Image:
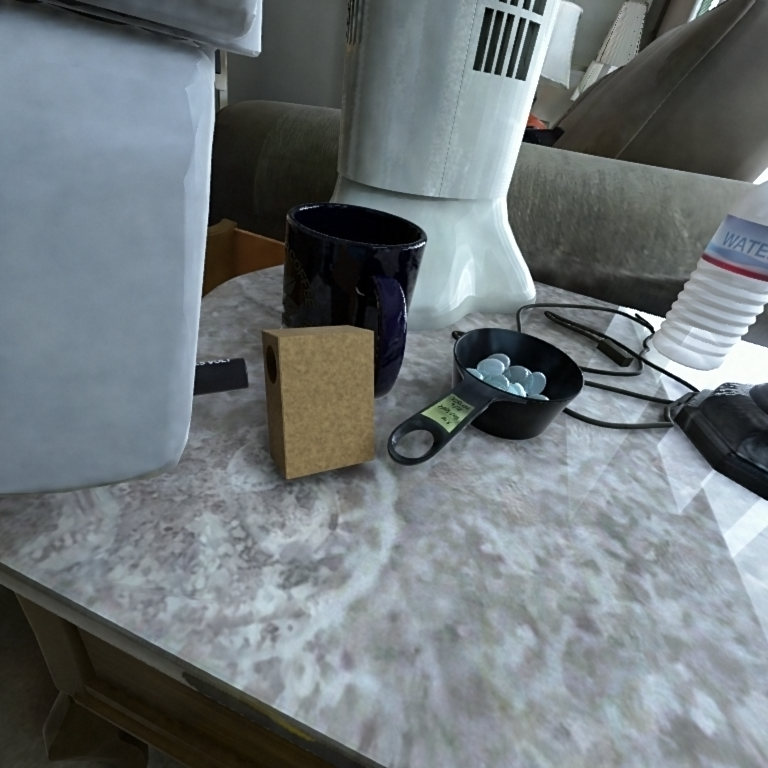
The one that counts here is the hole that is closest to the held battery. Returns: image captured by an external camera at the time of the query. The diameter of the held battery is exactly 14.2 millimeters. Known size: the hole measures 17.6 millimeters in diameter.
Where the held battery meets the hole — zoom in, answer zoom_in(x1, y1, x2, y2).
zoom_in(180, 300, 300, 420)
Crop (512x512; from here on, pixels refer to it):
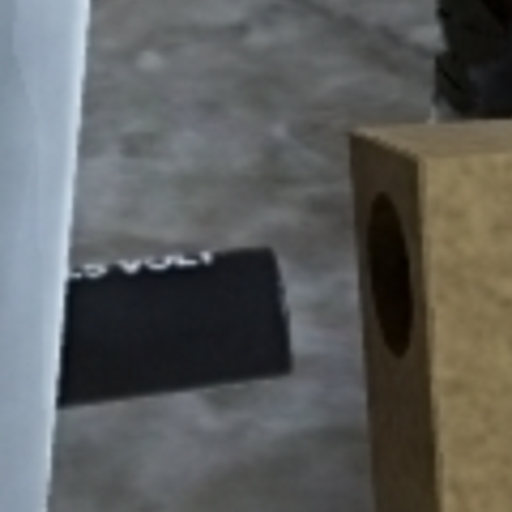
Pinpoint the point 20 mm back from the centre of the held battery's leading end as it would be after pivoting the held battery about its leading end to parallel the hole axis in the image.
(80, 331)
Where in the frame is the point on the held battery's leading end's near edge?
(290, 310)
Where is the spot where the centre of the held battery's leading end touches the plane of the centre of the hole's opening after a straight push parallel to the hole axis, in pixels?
(381, 301)
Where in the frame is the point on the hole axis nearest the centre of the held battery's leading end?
(292, 284)
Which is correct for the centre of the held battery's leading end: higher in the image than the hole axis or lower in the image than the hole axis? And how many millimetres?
Lower, 2.6 mm
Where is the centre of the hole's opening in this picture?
(389, 275)
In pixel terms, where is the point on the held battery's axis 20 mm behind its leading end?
(80, 337)
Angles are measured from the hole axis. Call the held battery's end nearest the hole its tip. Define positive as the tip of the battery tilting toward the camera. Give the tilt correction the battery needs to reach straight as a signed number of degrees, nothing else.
-7
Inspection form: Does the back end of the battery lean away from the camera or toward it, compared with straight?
The back end leans 7° away from the camera.
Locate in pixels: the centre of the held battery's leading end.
(286, 310)
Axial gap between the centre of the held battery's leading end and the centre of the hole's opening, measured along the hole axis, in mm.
9.9 mm
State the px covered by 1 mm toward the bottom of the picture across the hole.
9.6
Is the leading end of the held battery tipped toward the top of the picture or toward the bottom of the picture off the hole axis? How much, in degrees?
Up, 2 deg
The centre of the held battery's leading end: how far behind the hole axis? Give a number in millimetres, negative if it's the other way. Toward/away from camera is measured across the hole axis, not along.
5.1
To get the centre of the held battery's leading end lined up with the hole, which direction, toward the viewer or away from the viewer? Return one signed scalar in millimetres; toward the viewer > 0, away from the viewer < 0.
5.1
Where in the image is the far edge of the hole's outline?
(370, 277)
